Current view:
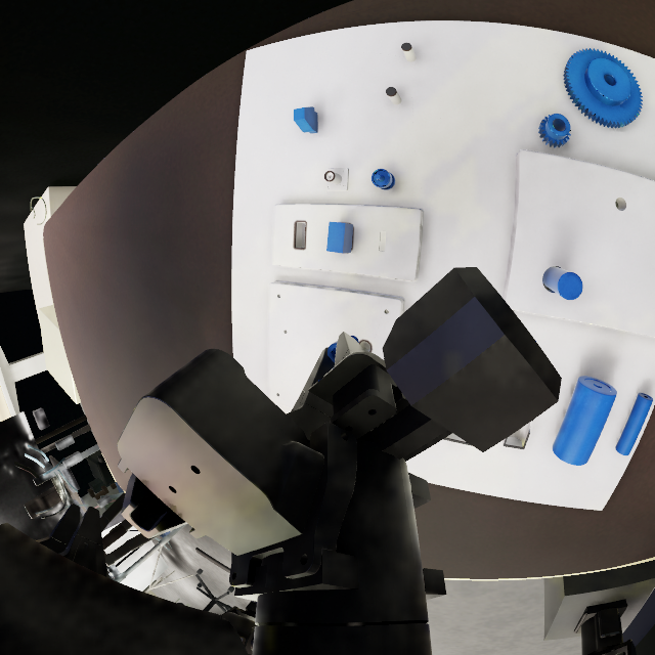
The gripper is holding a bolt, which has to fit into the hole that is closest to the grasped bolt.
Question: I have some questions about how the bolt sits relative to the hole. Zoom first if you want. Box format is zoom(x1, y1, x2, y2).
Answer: zoom(310, 270, 420, 380)
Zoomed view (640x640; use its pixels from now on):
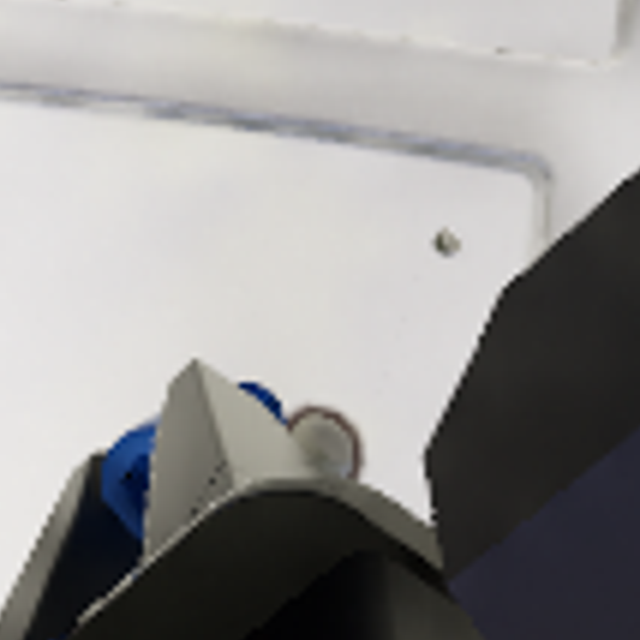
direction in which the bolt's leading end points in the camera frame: [0.42, -0.22, 0.88]
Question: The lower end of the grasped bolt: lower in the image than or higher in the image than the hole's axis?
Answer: higher
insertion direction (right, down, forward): [0.41, -0.24, 0.88]
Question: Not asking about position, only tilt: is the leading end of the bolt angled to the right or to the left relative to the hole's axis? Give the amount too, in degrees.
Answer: Can't tell exactly from this view: somewhere between 14° left and 39° right. I'd look again from closer, or from another side.
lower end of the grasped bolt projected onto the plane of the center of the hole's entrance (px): (332, 348)
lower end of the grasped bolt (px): (252, 414)
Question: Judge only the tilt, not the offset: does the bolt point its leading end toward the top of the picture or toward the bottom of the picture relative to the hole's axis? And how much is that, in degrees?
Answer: Can't tell exactly from this view: probably between 7° up and 45° down. I'd look again from closer, or from another side.
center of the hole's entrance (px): (320, 451)
